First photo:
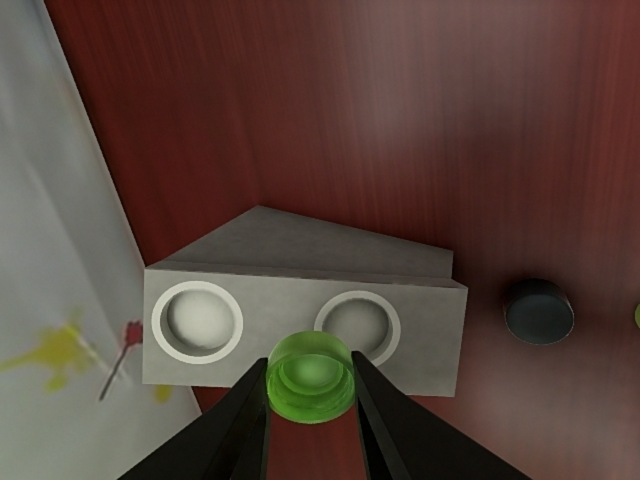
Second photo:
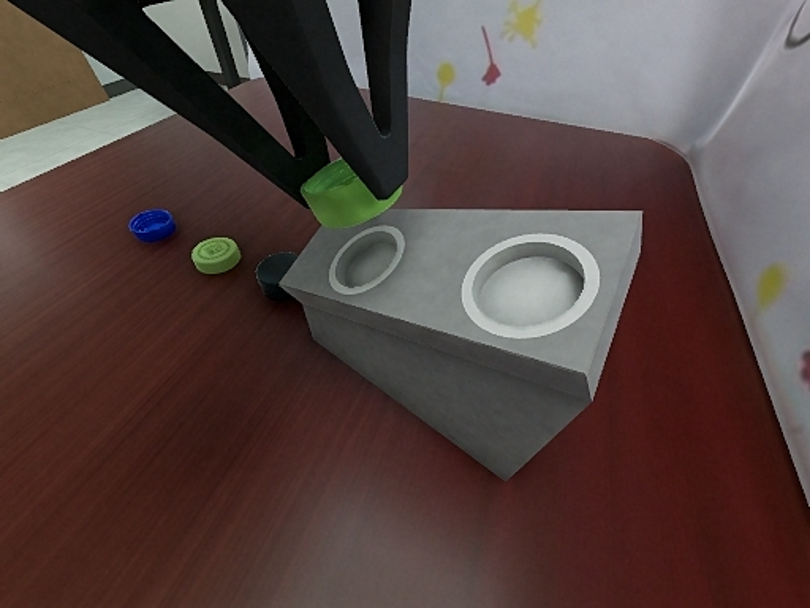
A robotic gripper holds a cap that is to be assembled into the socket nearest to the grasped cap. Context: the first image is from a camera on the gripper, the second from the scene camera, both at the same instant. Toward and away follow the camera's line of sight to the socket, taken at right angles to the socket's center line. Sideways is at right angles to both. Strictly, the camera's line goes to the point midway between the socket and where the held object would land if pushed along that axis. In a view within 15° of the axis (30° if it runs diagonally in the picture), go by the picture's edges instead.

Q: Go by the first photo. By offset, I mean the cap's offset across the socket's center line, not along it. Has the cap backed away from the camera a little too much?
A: No
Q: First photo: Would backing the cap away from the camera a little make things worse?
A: No
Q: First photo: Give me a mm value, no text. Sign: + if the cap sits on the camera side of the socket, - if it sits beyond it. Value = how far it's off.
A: 5.1
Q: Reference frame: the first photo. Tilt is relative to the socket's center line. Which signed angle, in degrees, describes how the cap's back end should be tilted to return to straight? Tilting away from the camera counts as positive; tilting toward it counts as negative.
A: -12°
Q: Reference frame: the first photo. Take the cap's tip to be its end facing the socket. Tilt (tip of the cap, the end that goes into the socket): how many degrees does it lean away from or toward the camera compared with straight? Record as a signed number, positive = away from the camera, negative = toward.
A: -12°
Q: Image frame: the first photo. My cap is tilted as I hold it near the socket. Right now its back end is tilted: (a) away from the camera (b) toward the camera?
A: a
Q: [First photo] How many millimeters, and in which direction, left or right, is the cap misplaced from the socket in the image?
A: 21.0 mm, left
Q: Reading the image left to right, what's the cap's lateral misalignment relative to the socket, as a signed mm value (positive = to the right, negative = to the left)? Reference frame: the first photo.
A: -21.0 mm
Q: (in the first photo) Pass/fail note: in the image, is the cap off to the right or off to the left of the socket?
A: Off to the left
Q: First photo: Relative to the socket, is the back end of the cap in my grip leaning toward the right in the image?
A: No
